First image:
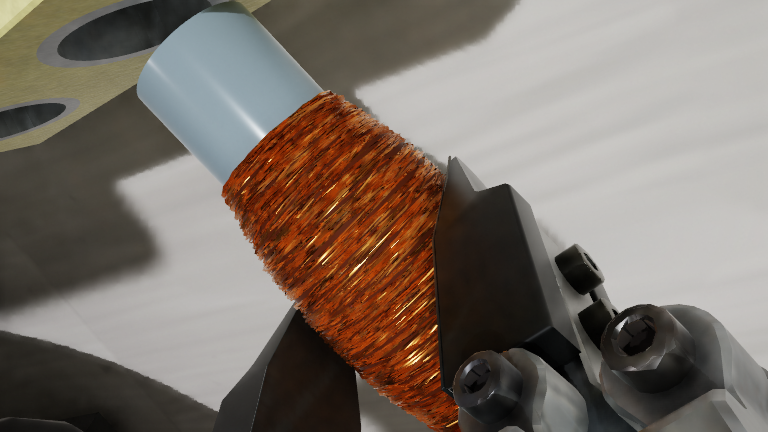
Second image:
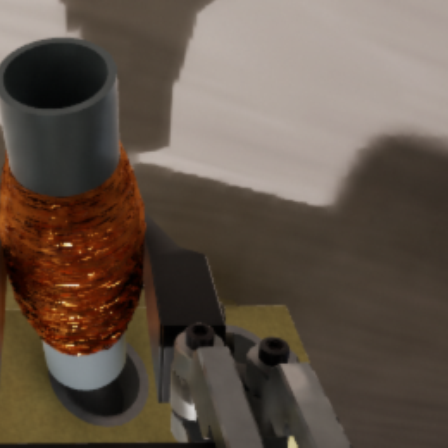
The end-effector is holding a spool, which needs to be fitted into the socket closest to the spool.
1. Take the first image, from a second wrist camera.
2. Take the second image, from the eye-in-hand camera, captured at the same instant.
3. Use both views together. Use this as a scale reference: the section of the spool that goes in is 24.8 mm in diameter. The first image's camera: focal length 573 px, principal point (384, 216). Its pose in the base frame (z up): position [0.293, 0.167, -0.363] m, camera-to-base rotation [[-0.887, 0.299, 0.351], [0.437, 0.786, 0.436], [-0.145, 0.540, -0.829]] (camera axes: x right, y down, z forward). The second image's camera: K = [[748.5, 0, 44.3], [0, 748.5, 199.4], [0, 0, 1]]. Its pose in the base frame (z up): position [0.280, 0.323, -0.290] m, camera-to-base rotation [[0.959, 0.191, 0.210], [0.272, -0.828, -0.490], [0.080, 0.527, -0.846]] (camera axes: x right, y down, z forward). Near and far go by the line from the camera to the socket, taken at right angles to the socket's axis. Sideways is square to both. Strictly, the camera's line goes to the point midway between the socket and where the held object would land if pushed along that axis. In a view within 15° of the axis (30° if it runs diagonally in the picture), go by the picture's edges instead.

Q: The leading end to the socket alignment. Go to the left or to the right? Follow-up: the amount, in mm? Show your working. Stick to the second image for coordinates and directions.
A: Leading end at (85, 353), socket at (99, 375)
Gap along the axis ≈ 7.2 mm
Pushed straight in, it lands at (78, 364)
Its miss has a component of 23.4 px to the left
Scale that way ≈ 3.24 px/mm
Offset = 23.4 / 3.24 = 7.2 mm
So: 7.2 mm right

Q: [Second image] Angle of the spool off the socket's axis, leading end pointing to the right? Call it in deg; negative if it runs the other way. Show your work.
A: Leading end at (85, 353)
50 mm back along its center line: (75, 252)
If it were straight, that would be at (148, 263)
The difference has a component of 64.9 px to the left
At about 3.9 px/mm, that's 64.9 / 3.9 = 16.6 mm
Its tail end leans asin(16.6 / 50) = 19° that way, so its leading end points to the right
So: 19
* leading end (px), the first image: (194, 54)
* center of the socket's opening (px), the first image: (138, 30)
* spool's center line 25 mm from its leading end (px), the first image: (290, 156)
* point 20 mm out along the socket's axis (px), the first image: (185, 137)
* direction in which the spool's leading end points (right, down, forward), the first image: [-0.68, -0.73, -0.04]
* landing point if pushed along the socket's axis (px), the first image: (177, 15)
